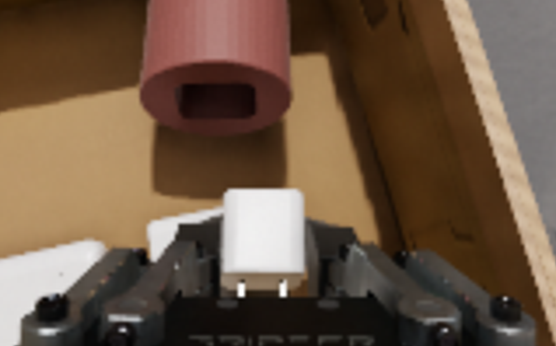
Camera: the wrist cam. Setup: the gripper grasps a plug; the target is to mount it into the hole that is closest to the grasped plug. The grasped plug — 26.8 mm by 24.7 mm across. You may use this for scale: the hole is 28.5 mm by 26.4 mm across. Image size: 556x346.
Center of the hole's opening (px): (216, 102)
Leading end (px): (262, 198)
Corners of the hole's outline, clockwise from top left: (171, 84), (255, 81), (257, 118), (181, 120)
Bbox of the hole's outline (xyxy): [171, 81, 257, 120]
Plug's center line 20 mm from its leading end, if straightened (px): (263, 257)
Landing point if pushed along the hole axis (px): (261, 115)
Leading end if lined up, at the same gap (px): (214, 187)
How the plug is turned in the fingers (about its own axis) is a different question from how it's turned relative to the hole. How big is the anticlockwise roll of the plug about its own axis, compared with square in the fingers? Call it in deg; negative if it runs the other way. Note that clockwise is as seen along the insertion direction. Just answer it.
-0.8
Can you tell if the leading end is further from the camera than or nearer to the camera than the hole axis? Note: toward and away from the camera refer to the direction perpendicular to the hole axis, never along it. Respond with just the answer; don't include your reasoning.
Further
